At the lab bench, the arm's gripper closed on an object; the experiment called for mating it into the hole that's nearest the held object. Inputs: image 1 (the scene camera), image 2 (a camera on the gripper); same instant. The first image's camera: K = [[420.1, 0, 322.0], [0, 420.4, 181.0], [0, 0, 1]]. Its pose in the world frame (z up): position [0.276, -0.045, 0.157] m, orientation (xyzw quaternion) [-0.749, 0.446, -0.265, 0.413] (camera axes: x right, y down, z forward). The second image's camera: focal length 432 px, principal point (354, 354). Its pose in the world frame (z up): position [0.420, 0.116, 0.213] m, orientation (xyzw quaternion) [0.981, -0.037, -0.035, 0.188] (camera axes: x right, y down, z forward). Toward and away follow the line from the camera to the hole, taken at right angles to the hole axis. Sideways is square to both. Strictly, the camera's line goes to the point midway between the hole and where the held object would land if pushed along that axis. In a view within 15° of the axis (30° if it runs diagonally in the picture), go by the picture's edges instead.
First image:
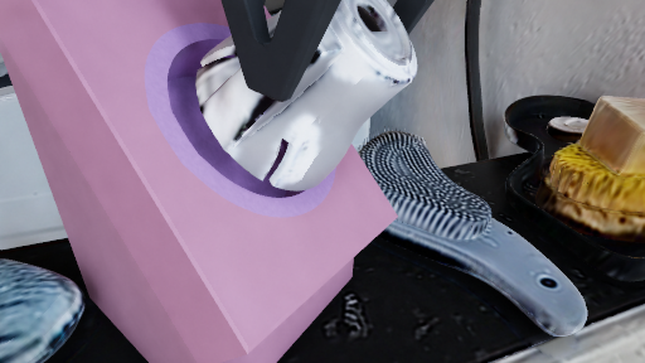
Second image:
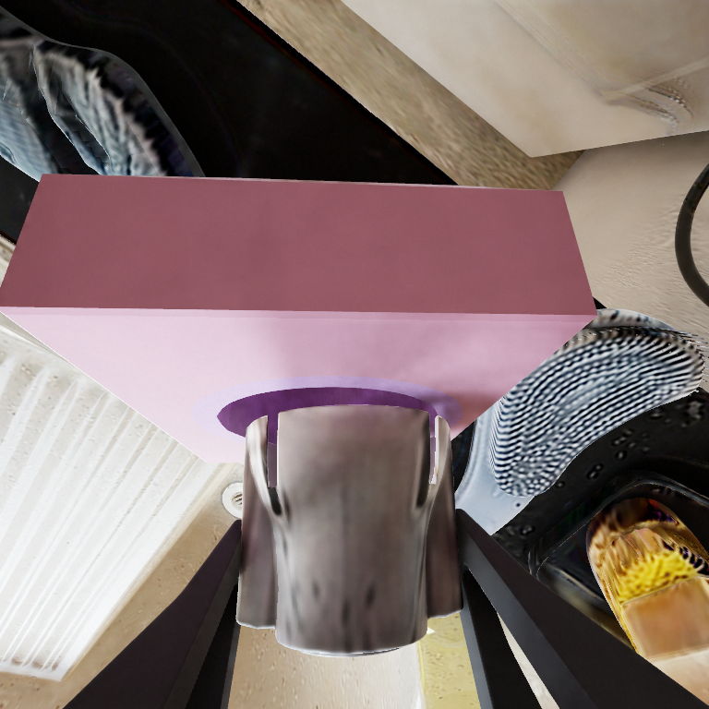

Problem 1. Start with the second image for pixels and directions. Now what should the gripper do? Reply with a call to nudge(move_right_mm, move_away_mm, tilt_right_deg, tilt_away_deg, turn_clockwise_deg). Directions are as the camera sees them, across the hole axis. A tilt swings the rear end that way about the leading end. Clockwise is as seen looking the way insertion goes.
nudge(-5.9, -2.9, -1, -1, 0)
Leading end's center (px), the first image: (272, 115)
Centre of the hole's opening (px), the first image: (256, 114)
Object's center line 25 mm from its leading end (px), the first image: (313, 78)
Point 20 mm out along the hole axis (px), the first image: (286, 84)
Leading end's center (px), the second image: (348, 431)
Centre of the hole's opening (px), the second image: (330, 424)
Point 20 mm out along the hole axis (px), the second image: (329, 490)
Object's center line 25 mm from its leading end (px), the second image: (351, 513)
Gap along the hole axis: 1.5 mm
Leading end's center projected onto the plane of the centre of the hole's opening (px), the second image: (348, 426)
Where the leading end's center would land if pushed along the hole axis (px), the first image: (270, 117)
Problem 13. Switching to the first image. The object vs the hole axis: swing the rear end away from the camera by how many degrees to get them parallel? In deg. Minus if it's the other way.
-1
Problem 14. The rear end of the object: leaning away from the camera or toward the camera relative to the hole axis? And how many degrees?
1 deg away
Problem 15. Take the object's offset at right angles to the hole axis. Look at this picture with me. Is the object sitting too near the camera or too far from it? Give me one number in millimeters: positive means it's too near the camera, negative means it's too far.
-4.9 mm
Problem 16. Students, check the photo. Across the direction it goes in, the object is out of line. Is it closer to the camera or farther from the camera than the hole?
Farther
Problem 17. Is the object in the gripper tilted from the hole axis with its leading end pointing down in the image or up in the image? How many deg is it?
1 deg up
